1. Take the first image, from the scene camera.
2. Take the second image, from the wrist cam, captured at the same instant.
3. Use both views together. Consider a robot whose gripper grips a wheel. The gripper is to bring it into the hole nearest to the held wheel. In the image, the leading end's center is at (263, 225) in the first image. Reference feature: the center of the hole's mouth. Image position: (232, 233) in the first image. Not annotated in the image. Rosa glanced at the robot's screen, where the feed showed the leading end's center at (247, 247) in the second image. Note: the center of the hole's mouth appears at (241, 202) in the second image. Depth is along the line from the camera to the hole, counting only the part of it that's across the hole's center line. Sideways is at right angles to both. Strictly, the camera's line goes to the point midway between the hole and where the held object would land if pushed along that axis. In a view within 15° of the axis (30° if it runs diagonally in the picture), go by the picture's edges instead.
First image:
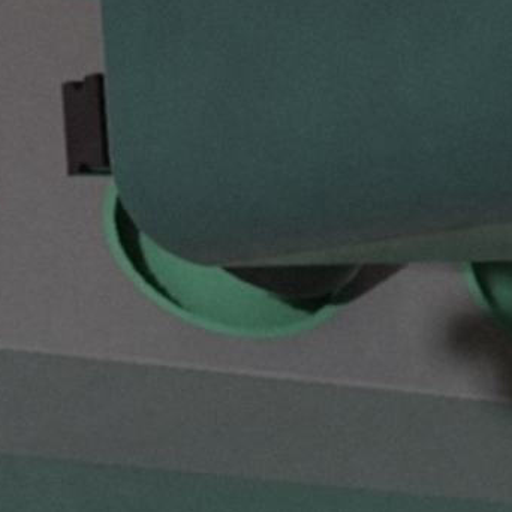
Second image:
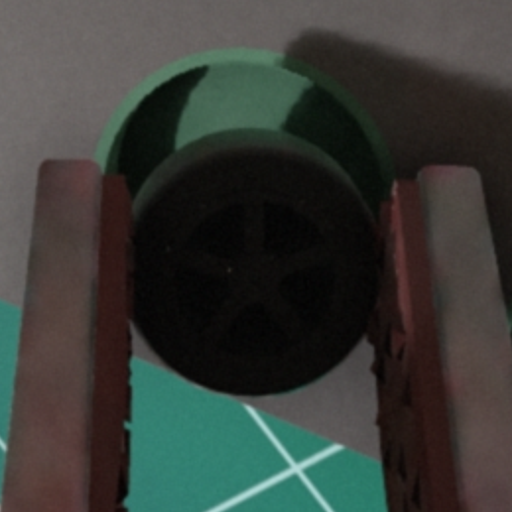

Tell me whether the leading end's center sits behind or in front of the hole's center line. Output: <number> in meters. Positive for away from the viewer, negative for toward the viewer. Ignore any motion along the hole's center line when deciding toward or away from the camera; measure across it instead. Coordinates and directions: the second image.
0.0025

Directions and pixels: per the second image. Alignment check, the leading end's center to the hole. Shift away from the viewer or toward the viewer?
toward

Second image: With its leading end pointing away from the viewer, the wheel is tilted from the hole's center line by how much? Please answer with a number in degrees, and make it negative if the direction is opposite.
7.3

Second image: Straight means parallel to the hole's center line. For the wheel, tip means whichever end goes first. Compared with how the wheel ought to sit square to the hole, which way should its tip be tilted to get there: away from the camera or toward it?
Toward it

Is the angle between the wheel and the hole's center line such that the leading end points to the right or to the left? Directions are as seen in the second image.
left

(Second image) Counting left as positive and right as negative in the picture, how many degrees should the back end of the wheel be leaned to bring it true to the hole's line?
8.9°

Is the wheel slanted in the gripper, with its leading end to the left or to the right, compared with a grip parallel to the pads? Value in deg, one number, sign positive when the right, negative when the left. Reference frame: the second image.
0.2
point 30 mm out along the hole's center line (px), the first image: (302, 56)
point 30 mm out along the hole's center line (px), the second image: (191, 304)
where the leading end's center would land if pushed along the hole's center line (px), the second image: (253, 232)
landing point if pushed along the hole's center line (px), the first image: (252, 251)

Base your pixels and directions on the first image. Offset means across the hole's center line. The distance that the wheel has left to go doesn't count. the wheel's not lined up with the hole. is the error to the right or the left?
to the right

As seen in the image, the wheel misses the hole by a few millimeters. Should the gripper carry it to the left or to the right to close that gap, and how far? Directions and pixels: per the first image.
To the left, 3.1 mm
